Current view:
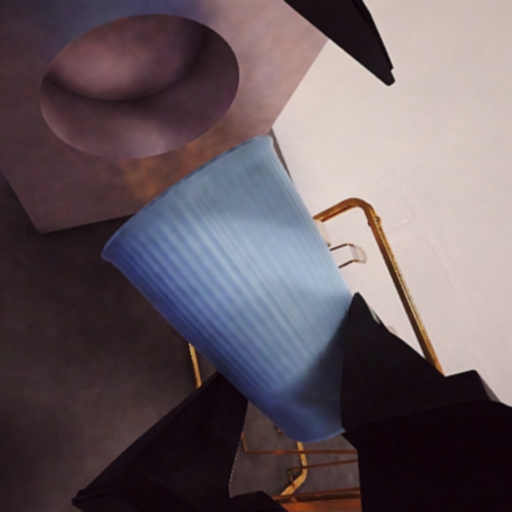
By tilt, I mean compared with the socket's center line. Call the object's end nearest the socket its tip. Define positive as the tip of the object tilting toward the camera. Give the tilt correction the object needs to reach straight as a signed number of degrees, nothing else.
-13

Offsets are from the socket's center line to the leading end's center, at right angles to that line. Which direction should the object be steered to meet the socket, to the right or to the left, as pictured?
It should be steered to the left.

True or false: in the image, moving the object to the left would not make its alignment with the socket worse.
True

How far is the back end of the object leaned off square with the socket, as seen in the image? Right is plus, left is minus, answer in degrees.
15°

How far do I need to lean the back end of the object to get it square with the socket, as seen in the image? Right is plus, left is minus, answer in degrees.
-15°
